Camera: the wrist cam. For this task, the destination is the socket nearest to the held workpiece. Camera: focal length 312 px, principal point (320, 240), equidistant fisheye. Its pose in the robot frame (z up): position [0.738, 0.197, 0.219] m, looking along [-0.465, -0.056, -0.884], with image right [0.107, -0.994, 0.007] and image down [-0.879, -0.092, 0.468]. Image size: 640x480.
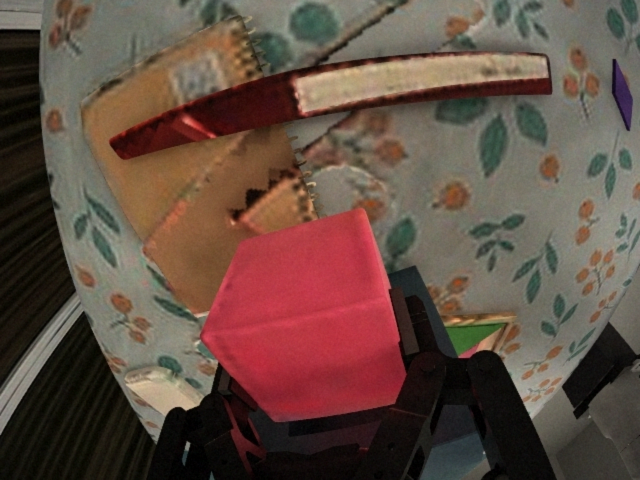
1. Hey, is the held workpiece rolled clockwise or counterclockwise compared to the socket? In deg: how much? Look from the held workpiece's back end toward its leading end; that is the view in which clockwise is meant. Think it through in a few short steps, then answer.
Across its leading end, its midline runs from (281, 369) to (406, 343)
Matched to the socket, that would run from (281, 371) to (405, 341)
So it's rolled about 2° clockwise
=> clockwise, 2 degrees
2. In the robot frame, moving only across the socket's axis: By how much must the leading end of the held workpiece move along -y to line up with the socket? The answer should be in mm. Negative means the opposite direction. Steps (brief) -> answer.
Move right ≈ -4.1 mm, along [0.42, -0.85, -0.30]
Move farther from the camera ≈ 10.6 mm, along [-0.13, 0.27, -0.95]
y: -4.1 × -0.85 + 10.6 × 0.27 = 6.3 mm
=> -6.3
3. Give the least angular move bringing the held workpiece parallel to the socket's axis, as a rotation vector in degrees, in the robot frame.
[-1, 1, 2]
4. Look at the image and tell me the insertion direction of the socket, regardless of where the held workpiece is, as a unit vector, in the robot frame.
[-0.90, -0.44, 0.00]
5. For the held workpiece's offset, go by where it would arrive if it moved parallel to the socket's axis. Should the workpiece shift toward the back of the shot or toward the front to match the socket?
Toward the back
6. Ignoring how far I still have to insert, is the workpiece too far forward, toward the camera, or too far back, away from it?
It's too far forward.
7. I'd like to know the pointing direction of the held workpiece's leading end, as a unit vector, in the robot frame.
[-0.91, -0.41, -0.03]
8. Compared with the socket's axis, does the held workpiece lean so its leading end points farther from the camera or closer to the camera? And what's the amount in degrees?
farther, 2 degrees
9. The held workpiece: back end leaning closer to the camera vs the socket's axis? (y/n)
yes
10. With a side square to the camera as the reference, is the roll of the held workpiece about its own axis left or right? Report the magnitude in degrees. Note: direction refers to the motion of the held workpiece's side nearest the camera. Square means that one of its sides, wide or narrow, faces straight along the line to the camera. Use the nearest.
left, 17 degrees
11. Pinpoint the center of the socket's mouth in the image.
(344, 378)
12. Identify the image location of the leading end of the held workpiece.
(341, 358)
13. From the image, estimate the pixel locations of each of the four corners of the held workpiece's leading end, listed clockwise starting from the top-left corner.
(286, 326), (394, 300), (420, 398), (275, 423)
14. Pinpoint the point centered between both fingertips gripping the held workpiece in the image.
(319, 321)
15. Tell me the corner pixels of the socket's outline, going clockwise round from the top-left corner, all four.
(293, 350), (390, 324), (413, 411), (288, 437)
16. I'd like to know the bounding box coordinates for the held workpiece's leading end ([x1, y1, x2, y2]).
[275, 300, 420, 423]
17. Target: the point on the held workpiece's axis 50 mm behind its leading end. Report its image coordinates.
(311, 292)
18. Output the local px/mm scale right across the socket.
1.6
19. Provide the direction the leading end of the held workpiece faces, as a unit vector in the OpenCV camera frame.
[0.31, 0.83, 0.47]
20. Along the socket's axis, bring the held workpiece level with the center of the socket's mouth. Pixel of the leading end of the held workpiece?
(356, 387)
